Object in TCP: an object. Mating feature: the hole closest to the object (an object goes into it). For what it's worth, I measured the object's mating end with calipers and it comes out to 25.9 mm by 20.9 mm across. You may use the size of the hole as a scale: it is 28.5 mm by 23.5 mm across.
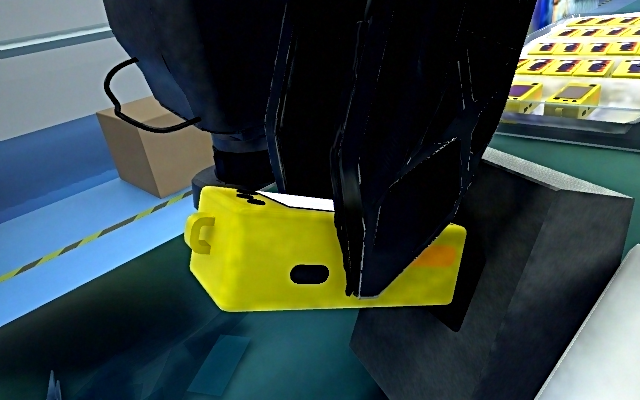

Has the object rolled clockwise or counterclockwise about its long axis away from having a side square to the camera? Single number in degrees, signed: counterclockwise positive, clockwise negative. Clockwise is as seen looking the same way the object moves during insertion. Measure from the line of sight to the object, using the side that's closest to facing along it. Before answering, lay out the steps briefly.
Across its leading end, its midline runs from x=420, y=288 to x=434, y=217
Square to the camera, that would run from x=426, y=290 to x=428, y=216
So it's rolled about 14° clockwise
Answer: -14

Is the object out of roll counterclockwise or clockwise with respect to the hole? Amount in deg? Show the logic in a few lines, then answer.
Across its leading end, its midline runs from x=420, y=288 to x=434, y=217
Matched to the hole, that would run from x=415, y=285 to x=439, y=219
So it's rolled about 11° counterclockwise
Answer: Counterclockwise, 11°

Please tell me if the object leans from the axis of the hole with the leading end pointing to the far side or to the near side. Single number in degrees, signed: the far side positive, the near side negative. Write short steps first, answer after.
If it were straight, the object would be seen about 47° from end-on
It's seen about 45° from end-on
Its tail end leans 47 - 45 = 2° to the near side, so its leading end points to the far side
Answer: 2

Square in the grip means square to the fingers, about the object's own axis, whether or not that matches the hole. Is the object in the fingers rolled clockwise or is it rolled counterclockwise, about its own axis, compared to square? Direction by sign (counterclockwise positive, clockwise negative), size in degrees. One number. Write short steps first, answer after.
Across its leading end, its midline runs from x=420, y=288 to x=434, y=217
Square in the fingers, that would run from x=416, y=286 to x=438, y=218
So it's rolled about 7° counterclockwise
Answer: 7

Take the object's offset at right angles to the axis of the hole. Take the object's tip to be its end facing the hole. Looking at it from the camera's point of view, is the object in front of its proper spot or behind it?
front

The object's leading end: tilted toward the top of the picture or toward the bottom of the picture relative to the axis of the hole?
Down

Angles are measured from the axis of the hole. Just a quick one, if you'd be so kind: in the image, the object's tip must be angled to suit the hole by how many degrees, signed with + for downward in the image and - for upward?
-2°
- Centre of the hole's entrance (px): x=434, y=269
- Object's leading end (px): x=427, y=253
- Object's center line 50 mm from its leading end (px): x=257, y=244
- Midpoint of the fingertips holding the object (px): x=328, y=264
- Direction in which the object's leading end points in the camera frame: [0.85, 0.10, 0.51]
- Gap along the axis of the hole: 3.2 mm
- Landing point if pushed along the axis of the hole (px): x=436, y=253
